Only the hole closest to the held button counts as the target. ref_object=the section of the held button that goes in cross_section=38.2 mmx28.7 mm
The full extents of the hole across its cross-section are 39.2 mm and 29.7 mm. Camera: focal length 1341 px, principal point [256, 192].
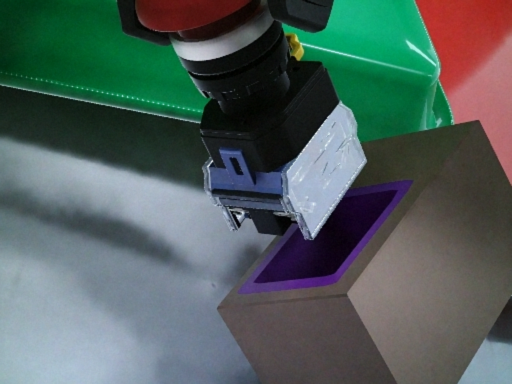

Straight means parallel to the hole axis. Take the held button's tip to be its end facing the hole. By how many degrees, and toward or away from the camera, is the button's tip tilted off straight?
13.0 degrees, away from the camera.

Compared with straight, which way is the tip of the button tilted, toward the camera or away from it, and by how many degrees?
Away from the camera, 13.0°

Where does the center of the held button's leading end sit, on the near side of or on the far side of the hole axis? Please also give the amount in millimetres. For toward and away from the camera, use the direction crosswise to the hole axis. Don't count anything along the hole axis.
Far side, 11.9 mm

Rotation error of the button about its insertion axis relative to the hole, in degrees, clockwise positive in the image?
+2.3

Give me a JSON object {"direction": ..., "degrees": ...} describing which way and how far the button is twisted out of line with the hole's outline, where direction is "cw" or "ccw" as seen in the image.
{"direction": "cw", "degrees": 2.3}

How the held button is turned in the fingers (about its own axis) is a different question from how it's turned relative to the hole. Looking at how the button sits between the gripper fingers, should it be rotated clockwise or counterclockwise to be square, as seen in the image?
Counterclockwise

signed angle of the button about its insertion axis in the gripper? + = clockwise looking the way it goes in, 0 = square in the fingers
+7.2°

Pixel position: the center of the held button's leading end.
[299, 196]

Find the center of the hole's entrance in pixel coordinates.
[326, 236]

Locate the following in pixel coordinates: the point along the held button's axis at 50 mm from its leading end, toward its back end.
[234, 50]

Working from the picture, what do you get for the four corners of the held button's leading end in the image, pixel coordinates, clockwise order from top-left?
[287, 156], [368, 161], [312, 241], [230, 232]

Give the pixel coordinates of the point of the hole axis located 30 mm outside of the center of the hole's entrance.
[275, 145]

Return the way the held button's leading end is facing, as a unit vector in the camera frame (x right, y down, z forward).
[0.35, 0.75, 0.55]

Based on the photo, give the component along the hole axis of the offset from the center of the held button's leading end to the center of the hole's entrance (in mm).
9.3 mm

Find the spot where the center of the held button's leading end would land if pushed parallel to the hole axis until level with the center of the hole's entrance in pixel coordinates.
[314, 223]

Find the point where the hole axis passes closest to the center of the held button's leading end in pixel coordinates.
[311, 208]
